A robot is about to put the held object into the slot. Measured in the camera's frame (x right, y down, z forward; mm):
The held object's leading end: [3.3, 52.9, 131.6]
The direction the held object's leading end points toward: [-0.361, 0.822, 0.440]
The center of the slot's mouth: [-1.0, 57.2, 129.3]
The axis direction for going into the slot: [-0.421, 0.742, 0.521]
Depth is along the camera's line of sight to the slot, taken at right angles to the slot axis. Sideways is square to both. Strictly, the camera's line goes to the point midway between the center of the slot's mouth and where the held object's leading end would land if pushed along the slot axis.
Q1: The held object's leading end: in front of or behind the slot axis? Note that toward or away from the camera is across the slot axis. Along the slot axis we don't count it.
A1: Behind
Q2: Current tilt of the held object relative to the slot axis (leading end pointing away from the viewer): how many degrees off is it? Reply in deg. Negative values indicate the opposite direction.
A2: -3
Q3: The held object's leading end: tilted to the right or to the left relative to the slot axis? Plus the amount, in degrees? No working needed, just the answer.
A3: Right, 7°
